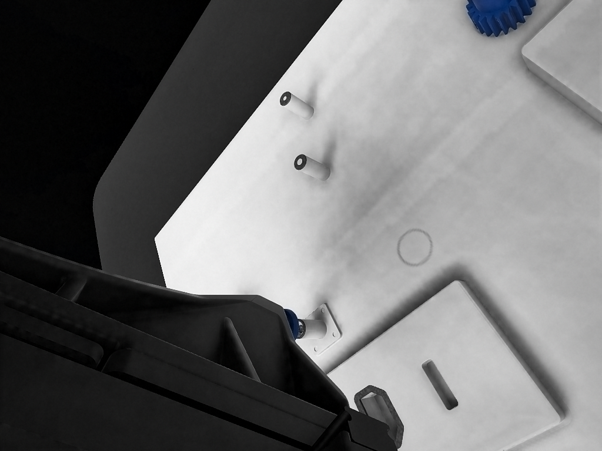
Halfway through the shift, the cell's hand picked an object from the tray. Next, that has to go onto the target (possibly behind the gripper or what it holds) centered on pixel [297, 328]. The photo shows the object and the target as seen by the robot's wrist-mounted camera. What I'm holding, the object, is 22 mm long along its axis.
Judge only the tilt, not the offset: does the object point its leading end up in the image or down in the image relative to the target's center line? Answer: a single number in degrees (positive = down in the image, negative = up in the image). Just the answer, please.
1
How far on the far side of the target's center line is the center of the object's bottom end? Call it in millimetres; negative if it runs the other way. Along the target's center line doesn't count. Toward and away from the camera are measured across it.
-4.6
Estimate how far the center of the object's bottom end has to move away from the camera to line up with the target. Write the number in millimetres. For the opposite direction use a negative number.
4.6
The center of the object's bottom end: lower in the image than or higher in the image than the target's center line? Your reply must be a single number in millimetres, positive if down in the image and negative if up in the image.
-0.4
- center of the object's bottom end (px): [286, 327]
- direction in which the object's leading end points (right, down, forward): [0.66, 0.21, 0.72]
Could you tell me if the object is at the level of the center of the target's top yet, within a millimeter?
no
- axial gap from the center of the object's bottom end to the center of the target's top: 11.9 mm
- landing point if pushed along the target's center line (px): [305, 327]
